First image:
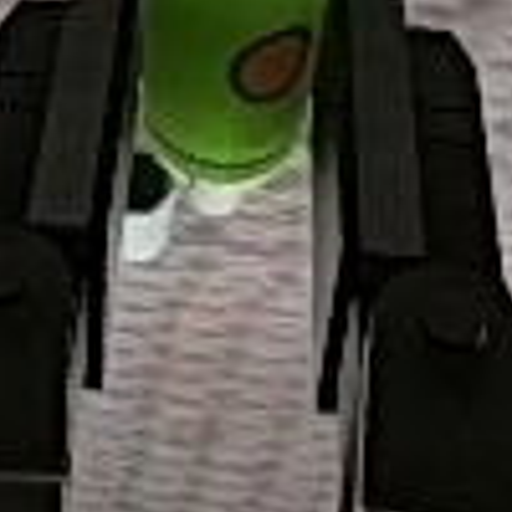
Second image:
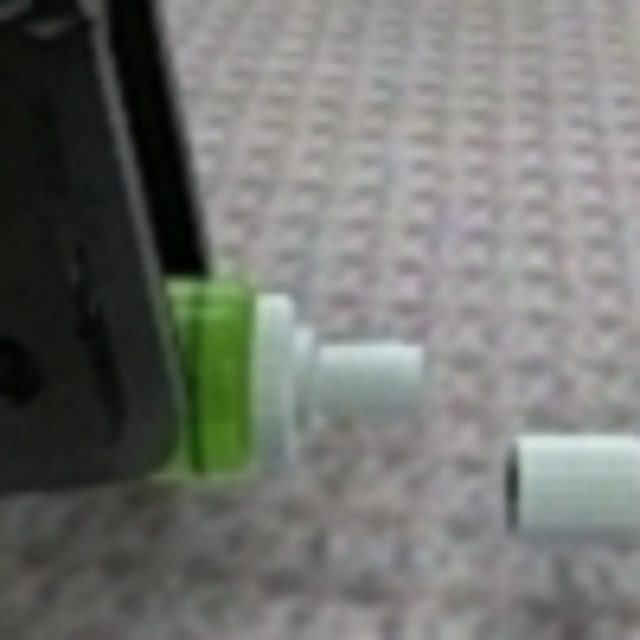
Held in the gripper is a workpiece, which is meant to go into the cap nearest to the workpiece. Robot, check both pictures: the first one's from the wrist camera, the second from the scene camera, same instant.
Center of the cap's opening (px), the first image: x=134, y=182
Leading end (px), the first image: x=213, y=192
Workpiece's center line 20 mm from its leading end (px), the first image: x=224, y=89
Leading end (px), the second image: x=419, y=381
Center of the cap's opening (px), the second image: x=512, y=490
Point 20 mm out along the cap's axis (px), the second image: x=276, y=487
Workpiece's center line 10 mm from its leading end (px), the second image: x=305, y=380
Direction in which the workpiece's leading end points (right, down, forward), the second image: [1.00, 0.01, 0.01]
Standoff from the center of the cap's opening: 7.8 mm
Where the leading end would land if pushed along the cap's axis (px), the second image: x=508, y=382
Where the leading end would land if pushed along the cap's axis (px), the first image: x=210, y=228
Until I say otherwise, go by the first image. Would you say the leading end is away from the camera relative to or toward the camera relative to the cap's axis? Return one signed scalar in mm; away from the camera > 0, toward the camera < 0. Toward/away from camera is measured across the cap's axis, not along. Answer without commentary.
-5.4
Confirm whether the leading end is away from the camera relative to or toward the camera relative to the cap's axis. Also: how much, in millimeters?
Toward, 5.4 mm
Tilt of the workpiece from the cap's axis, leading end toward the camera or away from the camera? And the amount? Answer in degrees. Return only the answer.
0°
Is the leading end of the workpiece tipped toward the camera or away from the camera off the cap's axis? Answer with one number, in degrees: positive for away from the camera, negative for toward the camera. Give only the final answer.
0
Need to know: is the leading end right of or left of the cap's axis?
Right
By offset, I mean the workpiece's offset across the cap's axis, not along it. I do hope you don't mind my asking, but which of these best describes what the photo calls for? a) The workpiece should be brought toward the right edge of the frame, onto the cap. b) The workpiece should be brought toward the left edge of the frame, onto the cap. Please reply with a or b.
b
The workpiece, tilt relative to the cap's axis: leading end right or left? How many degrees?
Left, 1°
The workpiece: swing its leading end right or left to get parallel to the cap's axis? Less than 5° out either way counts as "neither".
neither
